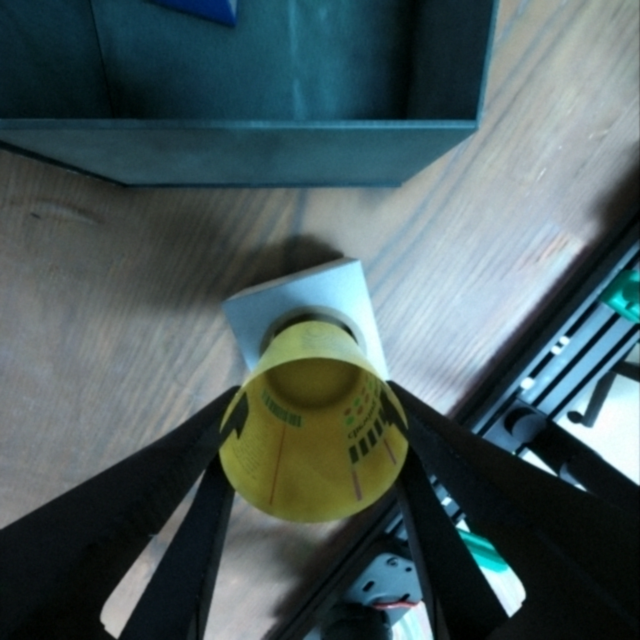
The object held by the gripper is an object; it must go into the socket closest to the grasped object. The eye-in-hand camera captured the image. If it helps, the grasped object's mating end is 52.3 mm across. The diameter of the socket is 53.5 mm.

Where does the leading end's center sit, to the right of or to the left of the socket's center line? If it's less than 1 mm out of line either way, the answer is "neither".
neither
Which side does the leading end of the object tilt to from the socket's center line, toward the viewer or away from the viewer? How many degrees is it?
6° away
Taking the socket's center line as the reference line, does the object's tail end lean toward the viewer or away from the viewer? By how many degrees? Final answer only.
6° toward
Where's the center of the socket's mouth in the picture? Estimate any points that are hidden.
(313, 356)
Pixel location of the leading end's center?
(313, 365)
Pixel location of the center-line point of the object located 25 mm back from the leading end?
(313, 385)
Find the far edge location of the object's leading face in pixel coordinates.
(313, 406)
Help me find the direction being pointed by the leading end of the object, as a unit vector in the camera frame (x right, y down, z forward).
[-0.04, -0.17, 0.98]
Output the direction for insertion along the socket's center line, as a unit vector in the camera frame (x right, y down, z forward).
[-0.03, -0.28, 0.96]
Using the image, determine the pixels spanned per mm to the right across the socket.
1.7
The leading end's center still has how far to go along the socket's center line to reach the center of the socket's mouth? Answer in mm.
11 mm
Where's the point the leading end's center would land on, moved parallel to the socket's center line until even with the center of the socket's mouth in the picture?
(313, 357)
